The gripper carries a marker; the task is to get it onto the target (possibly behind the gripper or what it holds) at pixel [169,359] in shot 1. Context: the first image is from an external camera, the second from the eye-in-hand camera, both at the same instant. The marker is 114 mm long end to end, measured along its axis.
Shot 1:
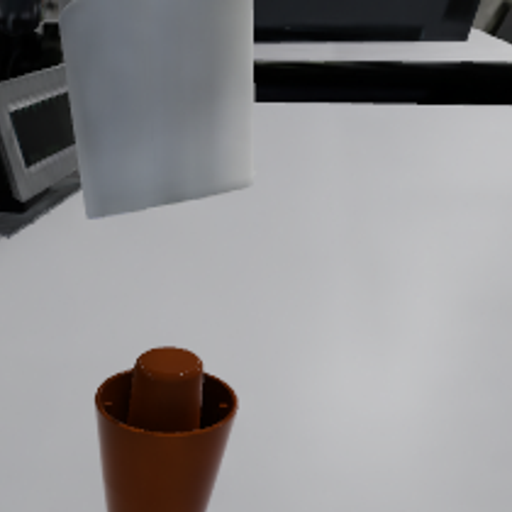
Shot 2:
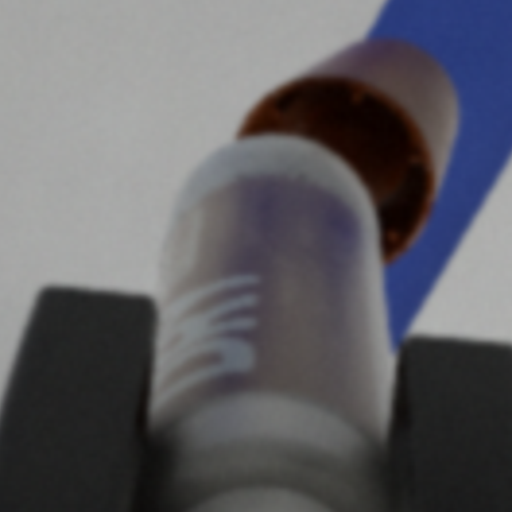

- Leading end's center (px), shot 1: x=168, y=203
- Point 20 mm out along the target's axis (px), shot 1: x=187, y=171
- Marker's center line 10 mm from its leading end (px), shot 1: x=159, y=83
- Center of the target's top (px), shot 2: x=317, y=195
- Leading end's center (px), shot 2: x=273, y=236
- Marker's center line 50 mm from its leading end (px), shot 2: x=267, y=394
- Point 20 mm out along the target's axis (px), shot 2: x=260, y=266
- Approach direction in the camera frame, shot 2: [0.21, -0.24, 0.95]
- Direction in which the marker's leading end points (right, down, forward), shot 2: [-0.03, -0.14, 0.99]
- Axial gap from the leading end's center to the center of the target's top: 17 mm
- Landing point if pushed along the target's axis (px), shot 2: x=321, y=177
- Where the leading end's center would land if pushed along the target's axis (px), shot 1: x=156, y=359
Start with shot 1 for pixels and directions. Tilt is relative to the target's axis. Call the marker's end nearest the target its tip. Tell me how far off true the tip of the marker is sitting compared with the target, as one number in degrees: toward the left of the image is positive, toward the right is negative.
-10.3°
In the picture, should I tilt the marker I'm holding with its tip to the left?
Yes
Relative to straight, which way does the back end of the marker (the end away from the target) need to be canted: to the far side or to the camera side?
Camera side
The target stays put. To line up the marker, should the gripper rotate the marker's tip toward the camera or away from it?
Rotate the tip 11.4° away from the camera.
